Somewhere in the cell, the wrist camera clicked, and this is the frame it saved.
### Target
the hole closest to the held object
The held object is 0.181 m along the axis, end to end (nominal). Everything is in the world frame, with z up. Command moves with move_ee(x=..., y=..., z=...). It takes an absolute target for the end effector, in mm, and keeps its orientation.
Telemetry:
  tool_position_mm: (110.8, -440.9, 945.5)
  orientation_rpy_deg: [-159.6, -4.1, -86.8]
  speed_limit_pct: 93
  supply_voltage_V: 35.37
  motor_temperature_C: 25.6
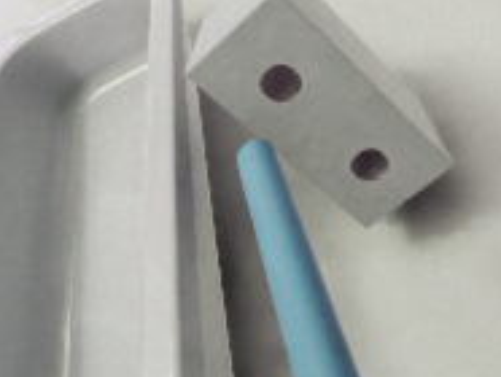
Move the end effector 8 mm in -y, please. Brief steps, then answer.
Now at (110.8, -440.9, 945.5)
Move by (0.0, -8.0, 0.0)
x: 110.8 + 0.0 = 110.8
y: -440.9 - 8.0 = -448.9
z: 945.5 + 0.0 = 945.5
=> move_ee(x=110.8, y=-448.9, z=945.5)
